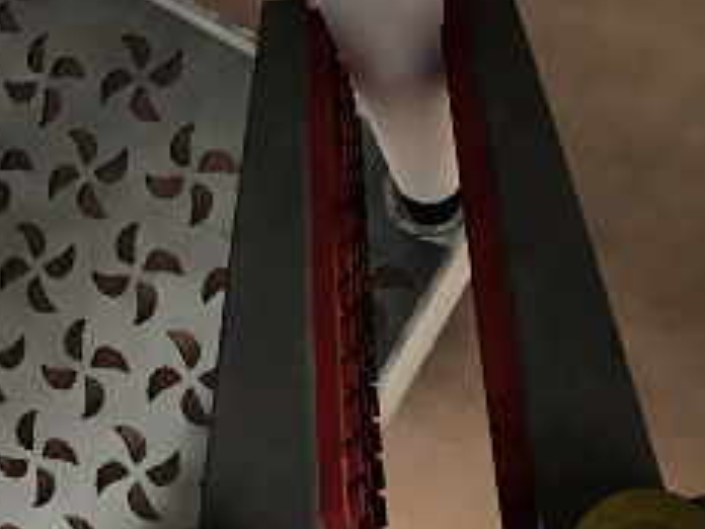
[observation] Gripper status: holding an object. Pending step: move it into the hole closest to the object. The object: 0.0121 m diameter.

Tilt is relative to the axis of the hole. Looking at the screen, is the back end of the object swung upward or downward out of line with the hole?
upward
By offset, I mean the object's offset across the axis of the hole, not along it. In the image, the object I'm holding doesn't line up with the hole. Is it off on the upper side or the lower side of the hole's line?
upper
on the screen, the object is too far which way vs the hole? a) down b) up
b
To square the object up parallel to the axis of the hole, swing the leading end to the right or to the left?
right
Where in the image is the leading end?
[428, 168]
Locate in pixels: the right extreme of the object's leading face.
[464, 168]
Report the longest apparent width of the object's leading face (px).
71
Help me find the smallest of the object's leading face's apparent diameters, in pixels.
69
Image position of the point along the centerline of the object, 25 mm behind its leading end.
[418, 133]
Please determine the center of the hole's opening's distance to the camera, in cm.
19.1 cm
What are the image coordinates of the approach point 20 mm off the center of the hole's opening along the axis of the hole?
[399, 175]
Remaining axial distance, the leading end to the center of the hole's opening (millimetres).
Can't tell exactly from nearly end-on: about 0 to 19 mm. A look from the side would help.
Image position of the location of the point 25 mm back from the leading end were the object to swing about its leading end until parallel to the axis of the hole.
[392, 145]
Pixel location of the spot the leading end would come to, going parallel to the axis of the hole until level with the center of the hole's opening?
[432, 171]
